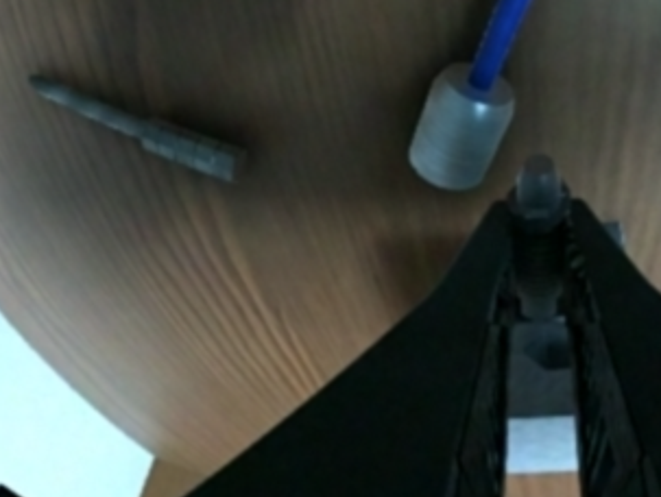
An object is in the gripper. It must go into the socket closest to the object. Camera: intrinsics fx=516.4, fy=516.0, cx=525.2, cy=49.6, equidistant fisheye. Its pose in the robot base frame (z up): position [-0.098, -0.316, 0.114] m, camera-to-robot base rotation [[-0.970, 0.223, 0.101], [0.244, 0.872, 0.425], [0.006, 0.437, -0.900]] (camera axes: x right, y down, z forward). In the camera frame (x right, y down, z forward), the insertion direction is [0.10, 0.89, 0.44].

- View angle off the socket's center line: 30.8°
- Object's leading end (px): x=538, y=303
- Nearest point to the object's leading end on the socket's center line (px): x=564, y=301
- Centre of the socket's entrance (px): x=568, y=348
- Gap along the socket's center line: 20.9 mm
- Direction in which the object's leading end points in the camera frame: [0.02, 0.82, 0.56]
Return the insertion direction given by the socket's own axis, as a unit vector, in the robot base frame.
[0.15, 0.99, 0.00]
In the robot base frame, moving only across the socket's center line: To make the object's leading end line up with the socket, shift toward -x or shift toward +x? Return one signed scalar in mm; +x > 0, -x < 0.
-5.7
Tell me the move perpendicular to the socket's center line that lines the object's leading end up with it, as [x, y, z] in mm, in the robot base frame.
[-5.7, 0.8, -0.1]
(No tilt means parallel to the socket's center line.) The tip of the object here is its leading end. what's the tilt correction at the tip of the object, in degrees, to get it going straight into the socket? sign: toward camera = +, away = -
+8.8°
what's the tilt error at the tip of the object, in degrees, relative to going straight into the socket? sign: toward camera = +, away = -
-8.8°
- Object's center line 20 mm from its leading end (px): x=538, y=256
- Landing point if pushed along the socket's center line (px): x=545, y=350
